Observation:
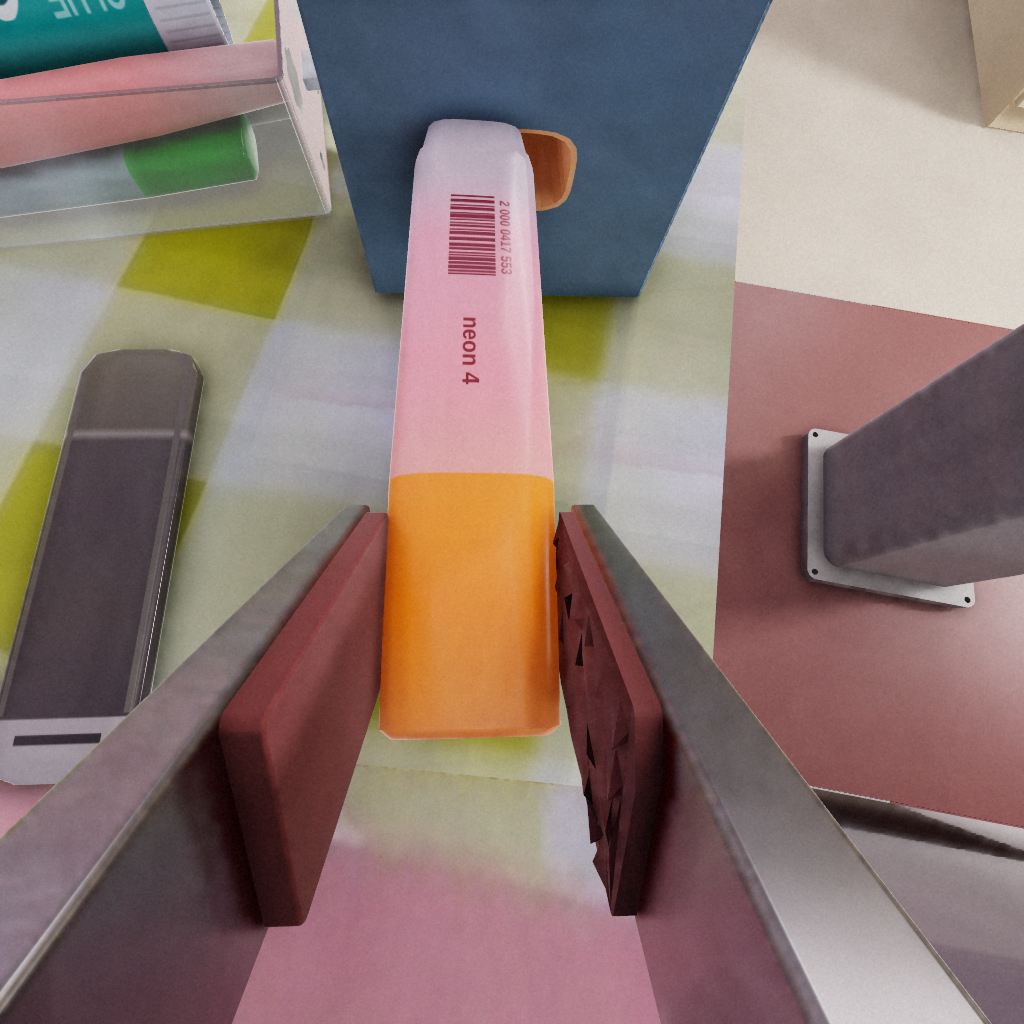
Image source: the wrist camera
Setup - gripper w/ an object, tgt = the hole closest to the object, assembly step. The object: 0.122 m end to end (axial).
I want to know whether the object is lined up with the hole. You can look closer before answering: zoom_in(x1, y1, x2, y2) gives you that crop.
zoom_in(180, 0, 800, 620)
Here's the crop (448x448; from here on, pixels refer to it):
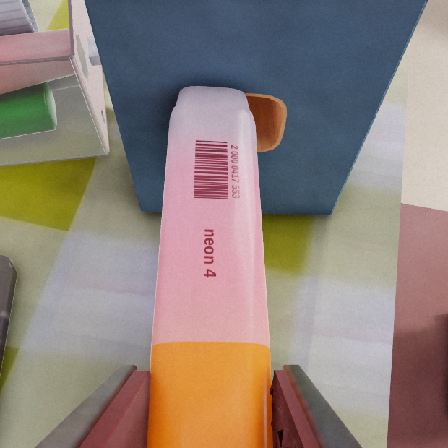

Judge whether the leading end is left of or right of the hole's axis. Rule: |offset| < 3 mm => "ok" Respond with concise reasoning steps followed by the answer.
Leading end at (213,104), hole at (235,124)
Gap along the axis ≈ 1.5 mm
Pushed straight in, it lands at (213,100)
Its miss has a component of 21.2 px left
Scale that way ≈ 3.08 px/mm
Offset = 21.2 / 3.08 = 6.9 mm
=> Left

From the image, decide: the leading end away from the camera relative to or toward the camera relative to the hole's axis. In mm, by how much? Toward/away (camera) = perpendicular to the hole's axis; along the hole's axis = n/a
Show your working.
Leading end at (213,104), hole at (235,124)
Gap along the axis ≈ 1.5 mm
Pushed straight in, it lands at (213,100)
Its miss has a component of 24.5 px toward the camera
Scale that way ≈ 2.98 px/mm
Offset = 24.5 / 2.98 = 8.2 mm
=> Toward, 8.2 mm

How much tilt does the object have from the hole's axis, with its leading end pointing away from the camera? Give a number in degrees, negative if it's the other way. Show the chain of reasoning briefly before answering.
If it were straight, the object would be seen about 37° from end-on
It's seen about 32° from end-on
Its tail end leans 37 - 32 = 5° toward the camera, so its leading end points away from the camera
=> 5

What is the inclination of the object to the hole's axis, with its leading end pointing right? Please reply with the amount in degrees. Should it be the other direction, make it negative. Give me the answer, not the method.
1

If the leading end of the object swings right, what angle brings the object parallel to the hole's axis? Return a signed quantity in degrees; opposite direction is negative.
-1

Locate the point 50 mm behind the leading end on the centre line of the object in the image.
(212,230)

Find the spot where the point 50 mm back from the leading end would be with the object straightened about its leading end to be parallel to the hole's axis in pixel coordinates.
(216,241)
